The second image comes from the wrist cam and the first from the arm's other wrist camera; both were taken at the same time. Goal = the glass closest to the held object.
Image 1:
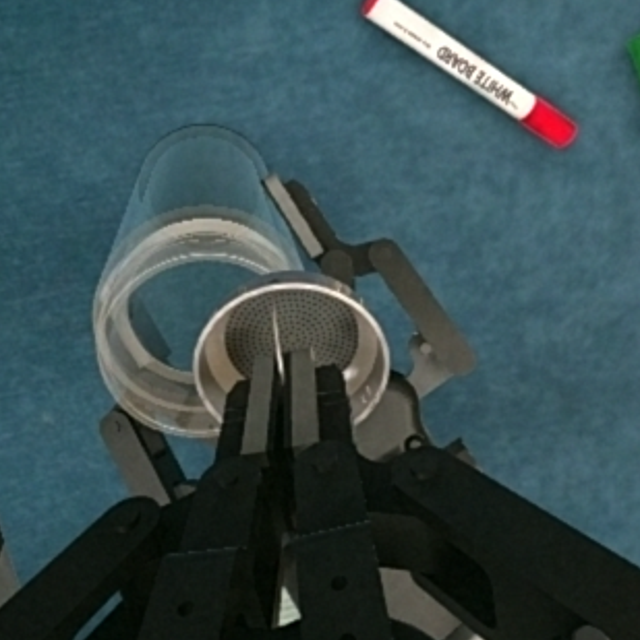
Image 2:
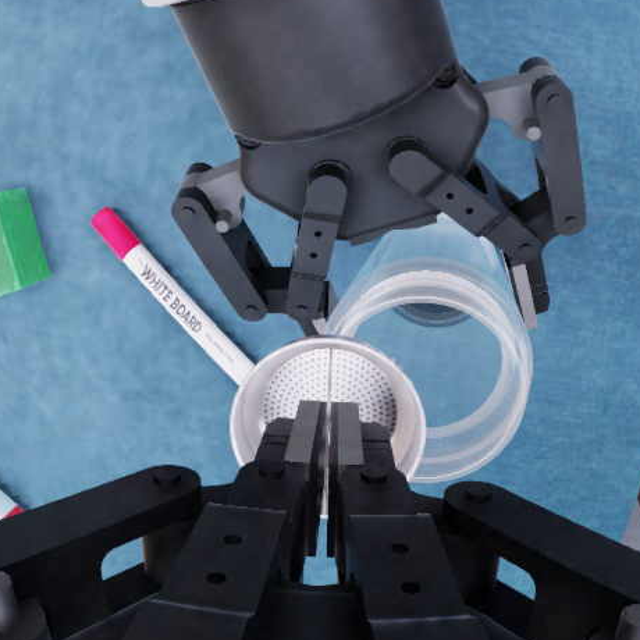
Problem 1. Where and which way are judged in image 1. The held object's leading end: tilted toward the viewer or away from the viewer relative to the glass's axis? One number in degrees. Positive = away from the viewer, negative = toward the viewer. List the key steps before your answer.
Leading end at (292, 338)
10 mm back along its center line: (292, 359)
If it were straight, that would be at (296, 355)
The difference has a component of 3.2 px away from the viewer
At about 3.34 px/mm, that's 3.2 / 3.34 = 1.0 mm
Its tail end leans asin(1.0 / 10) = 6° that way, so its leading end points toward the viewer
=> -6
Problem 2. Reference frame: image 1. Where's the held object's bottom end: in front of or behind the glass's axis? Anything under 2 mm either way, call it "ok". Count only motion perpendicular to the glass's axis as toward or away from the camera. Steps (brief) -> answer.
Image 1: leading end at (292, 338), glass at (206, 348)
Image 2: leading end at (329, 413), glass at (422, 394)
Let g be the gap along the axis, d the offset away from image 1's camera, and s the offset to the right in image 1
s ≈ 24.5 mm
In image 1 it looks -1.7 mm out along the axis: 0.47 g + 0.88 d - 0.11 s = -1.7
In image 2 it looks 8.7 mm out along the axis: 0.4 g - 0.92 d - 0.07 s = 8.7
Solving: g = 12.9 mm, d = -5.7 mm
=> in front
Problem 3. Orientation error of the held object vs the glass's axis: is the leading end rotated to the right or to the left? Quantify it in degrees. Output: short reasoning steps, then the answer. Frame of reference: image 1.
Leading end at (292, 338)
10 mm back along its center line: (292, 359)
If it were straight, that would be at (296, 355)
The difference has a component of 4.9 px to the left
At about 3.77 px/mm, that's 4.9 / 3.77 = 1.3 mm
Its tail end leans asin(1.3 / 10) = 7° that way, so its leading end points to the right
=> 7° right
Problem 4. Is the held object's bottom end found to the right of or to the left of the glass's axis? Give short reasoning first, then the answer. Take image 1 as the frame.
Leading end at (292, 338), glass at (206, 348)
Gap along the axis ≈ 12.9 mm
Pushed straight in, it lands at (286, 318)
Its miss has a component of 83.9 px to the right
Scale that way ≈ 3.42 px/mm
Offset = 83.9 / 3.42 = 24.5 mm
=> right
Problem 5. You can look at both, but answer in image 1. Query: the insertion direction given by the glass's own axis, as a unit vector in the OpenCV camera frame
[-0.19, -0.28, 0.94]
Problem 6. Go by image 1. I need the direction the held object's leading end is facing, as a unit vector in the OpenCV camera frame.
[-0.07, -0.38, 0.92]
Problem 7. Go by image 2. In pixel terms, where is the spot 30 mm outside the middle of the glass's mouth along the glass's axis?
(416, 441)
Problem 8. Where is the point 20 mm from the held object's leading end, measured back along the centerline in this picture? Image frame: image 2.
(326, 442)
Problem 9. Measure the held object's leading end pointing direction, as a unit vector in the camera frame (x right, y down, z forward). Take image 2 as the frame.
[-0.05, -0.16, 0.99]
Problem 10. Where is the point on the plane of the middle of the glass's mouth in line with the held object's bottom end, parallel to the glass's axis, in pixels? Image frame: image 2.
(337, 395)
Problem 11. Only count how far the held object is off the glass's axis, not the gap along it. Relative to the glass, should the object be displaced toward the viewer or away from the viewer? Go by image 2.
Toward the viewer
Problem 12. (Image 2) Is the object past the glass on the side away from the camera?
Yes
